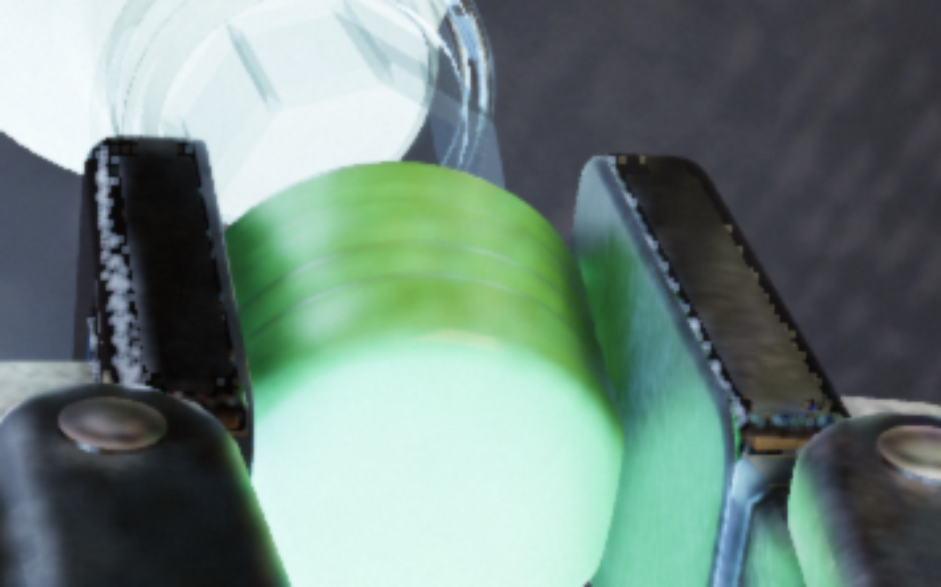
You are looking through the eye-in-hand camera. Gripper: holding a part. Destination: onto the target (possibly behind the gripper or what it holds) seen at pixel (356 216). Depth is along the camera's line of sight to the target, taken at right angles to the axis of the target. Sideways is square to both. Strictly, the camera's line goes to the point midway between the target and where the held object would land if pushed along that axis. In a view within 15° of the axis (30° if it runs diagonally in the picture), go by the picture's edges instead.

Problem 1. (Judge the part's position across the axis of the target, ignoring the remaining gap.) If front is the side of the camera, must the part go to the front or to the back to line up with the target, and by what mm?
To the front, 5.8 mm.
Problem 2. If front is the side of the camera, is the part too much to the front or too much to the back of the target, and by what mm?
Too much to the back, 5.8 mm.
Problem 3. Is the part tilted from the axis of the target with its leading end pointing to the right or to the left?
right
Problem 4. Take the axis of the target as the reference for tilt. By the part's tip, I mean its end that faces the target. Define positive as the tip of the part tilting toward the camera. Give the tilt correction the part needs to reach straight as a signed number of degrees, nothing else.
-7
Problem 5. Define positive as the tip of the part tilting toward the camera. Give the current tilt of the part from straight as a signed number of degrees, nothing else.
7
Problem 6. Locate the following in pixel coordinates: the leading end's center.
(378,325)
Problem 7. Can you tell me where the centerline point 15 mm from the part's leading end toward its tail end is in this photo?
(406,478)
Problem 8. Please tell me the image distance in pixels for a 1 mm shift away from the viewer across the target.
14.5
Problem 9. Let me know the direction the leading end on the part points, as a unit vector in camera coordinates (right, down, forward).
[0.02, -0.55, 0.83]
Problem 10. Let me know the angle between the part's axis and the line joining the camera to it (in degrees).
36°
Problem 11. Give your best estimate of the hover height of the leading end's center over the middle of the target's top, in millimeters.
3.2 mm
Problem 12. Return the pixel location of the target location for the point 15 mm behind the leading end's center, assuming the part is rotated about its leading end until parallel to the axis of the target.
(437,435)
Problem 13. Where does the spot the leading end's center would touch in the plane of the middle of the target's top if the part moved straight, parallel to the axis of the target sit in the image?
(367,305)
